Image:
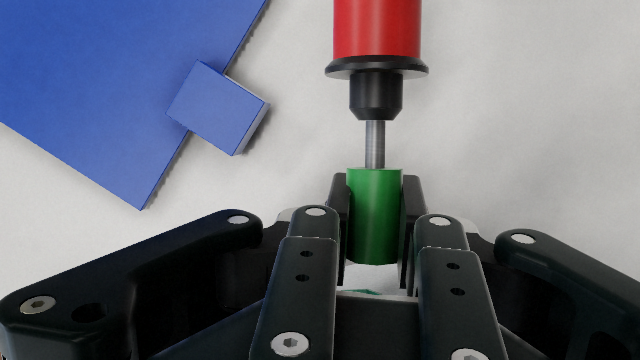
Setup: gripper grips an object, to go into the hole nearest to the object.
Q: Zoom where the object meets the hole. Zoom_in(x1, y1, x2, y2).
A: zoom_in(250, 80, 530, 360)
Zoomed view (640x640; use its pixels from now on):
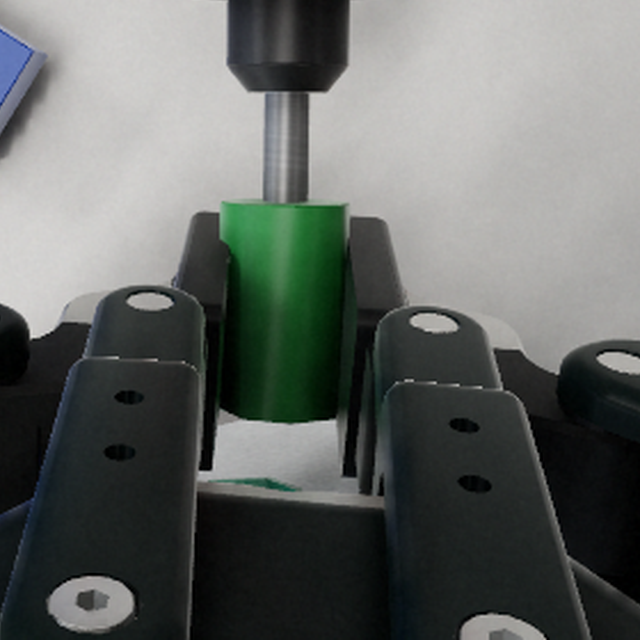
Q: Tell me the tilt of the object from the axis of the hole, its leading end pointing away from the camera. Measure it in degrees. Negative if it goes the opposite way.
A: 1
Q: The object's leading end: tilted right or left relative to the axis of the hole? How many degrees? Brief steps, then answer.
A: Leading end at [282, 409]
50 mm back along its center line: [287, 33]
If it were straight, that would be at [225, 39]
The difference has a component of 62.1 px right
At about 7.63 px/mm, that's 62.1 / 7.63 = 8.1 mm
Its tail end leans asin(8.1 / 50) = 9° that way, so its leading end points left
Answer: left, 9°
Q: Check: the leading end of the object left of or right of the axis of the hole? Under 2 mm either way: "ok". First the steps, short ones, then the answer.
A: Leading end at [282, 409], hole at [215, 503]
Gap along the axis ≈ 10.5 mm
Pushed straight in, it lands at [293, 485]
Its miss has a component of 80.1 px right
Scale that way ≈ 7.48 px/mm
Offset = 80.1 / 7.48 = 10.7 mm
Answer: right
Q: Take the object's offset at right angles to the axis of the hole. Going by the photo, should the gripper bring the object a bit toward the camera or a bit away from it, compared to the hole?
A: A bit toward the camera, 3.1 mm.
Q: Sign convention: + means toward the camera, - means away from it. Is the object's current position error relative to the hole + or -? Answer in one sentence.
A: The error is -.
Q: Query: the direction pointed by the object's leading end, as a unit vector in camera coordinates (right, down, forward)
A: [-0.01, 1.00, 0.08]
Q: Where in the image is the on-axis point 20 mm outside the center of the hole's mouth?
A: [192, 355]
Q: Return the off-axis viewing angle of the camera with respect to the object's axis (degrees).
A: 77°
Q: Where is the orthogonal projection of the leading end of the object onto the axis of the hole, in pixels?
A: [203, 426]
